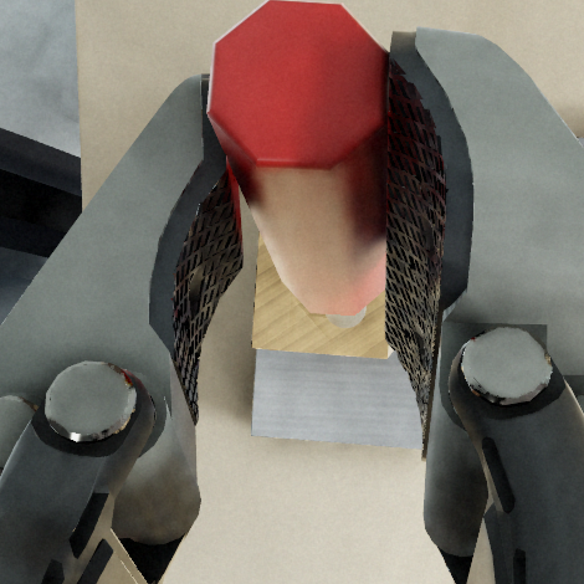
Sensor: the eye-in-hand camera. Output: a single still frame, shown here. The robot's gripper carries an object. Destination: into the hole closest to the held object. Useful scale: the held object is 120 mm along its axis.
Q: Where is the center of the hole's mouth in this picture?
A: x=324, y=285
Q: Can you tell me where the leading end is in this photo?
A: x=345, y=308
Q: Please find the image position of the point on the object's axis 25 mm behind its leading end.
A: x=340, y=282
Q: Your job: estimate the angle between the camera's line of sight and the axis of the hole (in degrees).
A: 7
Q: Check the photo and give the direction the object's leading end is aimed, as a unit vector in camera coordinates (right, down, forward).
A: [-0.04, 0.16, 0.99]
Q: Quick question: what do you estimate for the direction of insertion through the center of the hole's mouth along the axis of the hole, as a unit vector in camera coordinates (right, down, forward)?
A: [0.03, -0.06, 1.00]
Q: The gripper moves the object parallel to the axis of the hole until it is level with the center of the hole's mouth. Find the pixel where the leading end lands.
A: x=351, y=306
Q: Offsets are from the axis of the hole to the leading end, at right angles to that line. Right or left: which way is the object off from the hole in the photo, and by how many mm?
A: Right, 5.9 mm
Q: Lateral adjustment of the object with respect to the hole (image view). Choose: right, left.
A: Left
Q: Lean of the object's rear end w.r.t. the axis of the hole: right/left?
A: right
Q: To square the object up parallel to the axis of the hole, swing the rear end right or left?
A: left
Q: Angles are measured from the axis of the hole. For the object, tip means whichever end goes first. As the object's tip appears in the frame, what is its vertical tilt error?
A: Tip tilted down
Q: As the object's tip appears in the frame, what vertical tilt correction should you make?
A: Tip tilted up
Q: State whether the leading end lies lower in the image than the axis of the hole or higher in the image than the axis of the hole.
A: lower
